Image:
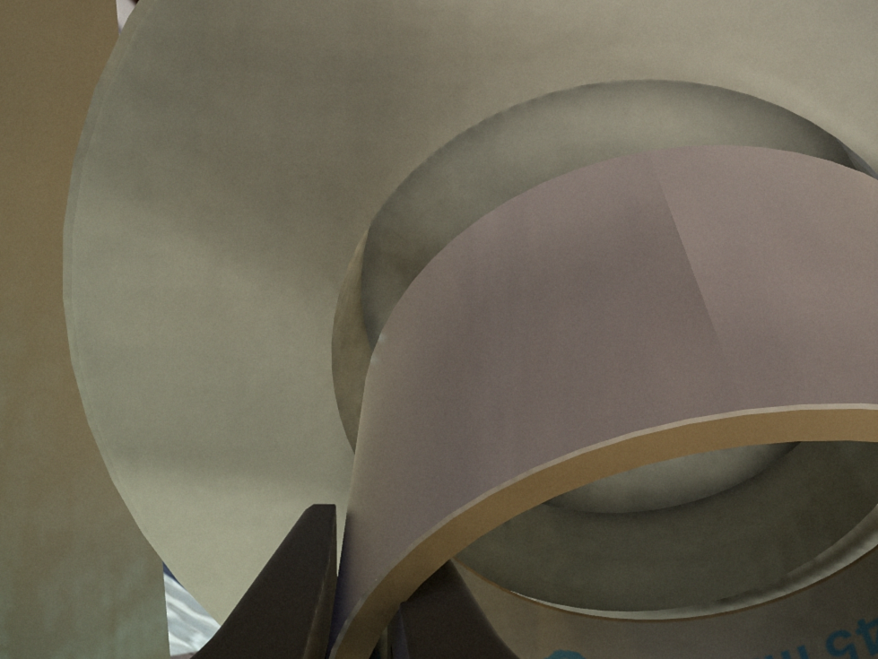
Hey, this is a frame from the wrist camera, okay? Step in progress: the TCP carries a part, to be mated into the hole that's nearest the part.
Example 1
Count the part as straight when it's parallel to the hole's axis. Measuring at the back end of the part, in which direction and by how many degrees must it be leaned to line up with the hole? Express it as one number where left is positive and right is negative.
+2°
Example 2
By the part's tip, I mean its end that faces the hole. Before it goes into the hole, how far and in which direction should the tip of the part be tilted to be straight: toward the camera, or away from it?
10° away from the camera
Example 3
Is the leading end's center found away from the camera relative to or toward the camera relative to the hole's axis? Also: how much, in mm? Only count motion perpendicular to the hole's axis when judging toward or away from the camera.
4 mm away
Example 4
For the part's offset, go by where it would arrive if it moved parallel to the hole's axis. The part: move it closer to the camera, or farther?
Closer
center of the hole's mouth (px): (624, 379)
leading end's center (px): (671, 432)
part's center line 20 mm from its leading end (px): (701, 545)
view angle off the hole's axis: 29°
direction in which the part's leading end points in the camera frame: [0.04, -0.56, 0.83]
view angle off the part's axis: 42°
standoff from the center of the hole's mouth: 10 mm
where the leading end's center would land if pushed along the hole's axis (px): (662, 396)
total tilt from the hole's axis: 10°
